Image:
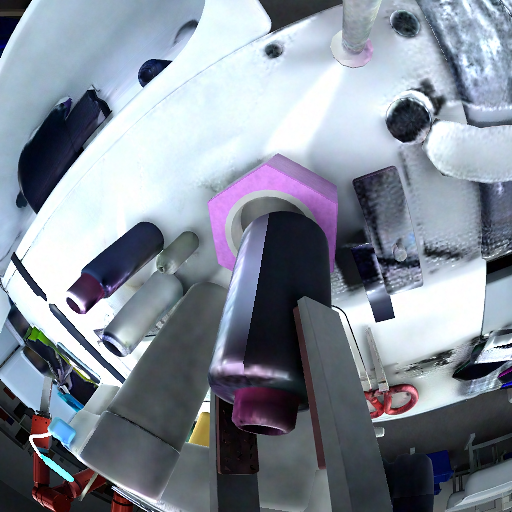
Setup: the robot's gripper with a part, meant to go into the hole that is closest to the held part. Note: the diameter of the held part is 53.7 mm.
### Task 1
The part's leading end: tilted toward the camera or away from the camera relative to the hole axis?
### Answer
Toward

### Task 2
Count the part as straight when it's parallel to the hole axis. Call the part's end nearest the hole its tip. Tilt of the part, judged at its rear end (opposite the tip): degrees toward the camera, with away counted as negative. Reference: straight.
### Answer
-5°

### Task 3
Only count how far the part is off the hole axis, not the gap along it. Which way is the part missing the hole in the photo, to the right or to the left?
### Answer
It's missing it to the right.

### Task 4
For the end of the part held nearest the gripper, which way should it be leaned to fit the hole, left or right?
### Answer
left

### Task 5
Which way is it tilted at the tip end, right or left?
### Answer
left
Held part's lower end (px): [284, 246]
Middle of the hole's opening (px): [271, 237]
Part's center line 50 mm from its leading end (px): [278, 309]
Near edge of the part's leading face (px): [300, 212]
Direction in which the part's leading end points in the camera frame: [0.14, -0.62, 0.77]
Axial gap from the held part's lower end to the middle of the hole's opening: 6.8 mm
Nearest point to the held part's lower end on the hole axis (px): [268, 242]
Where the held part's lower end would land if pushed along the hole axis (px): [286, 241]
